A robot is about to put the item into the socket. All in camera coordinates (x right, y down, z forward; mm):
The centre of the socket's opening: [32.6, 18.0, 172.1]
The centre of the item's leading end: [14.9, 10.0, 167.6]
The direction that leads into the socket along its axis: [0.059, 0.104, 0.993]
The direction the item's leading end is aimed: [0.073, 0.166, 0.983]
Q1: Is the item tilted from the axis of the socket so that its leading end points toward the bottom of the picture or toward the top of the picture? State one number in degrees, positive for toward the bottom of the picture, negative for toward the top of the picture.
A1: 4
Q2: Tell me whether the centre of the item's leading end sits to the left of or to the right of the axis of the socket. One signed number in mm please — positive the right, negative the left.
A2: -17.4
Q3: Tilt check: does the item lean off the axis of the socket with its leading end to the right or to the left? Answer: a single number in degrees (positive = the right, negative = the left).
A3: 1
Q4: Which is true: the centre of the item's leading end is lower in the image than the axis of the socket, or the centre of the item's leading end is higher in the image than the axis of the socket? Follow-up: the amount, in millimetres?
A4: 7.5 mm higher
